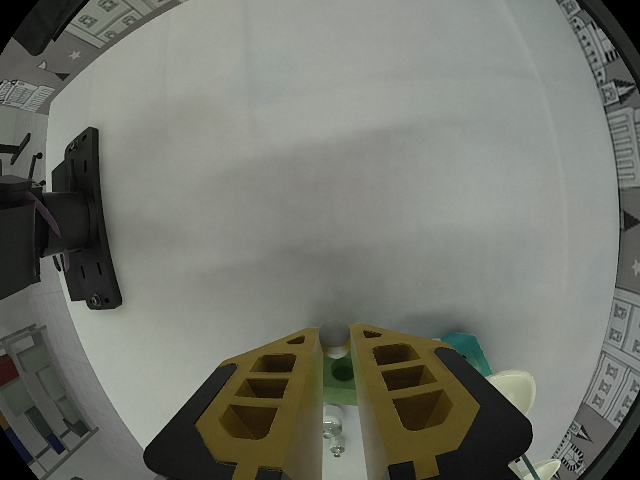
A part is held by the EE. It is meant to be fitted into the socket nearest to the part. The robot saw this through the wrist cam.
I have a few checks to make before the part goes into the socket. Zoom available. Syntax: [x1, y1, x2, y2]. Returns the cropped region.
[280, 310, 400, 430]
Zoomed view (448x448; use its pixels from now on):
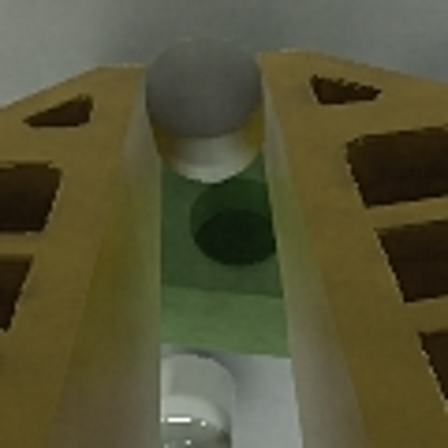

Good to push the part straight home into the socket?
No. Tilt the part's back end 2.6° right and 2.5° farther from the camera, pivoting on its leading end. Shift the part 3 mm right and 4 mm farther from the camera. Then guide it straight in.
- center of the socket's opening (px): [239, 221]
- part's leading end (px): [213, 165]
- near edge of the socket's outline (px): [238, 266]
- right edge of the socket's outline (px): [289, 220]
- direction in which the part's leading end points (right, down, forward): [0.11, 0.76, 0.64]
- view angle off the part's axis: 23.9°
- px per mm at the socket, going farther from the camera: 6.7
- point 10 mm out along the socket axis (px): [240, 191]
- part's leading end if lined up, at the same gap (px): [243, 133]
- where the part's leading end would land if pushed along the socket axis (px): [214, 247]
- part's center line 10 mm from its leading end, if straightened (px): [213, 122]
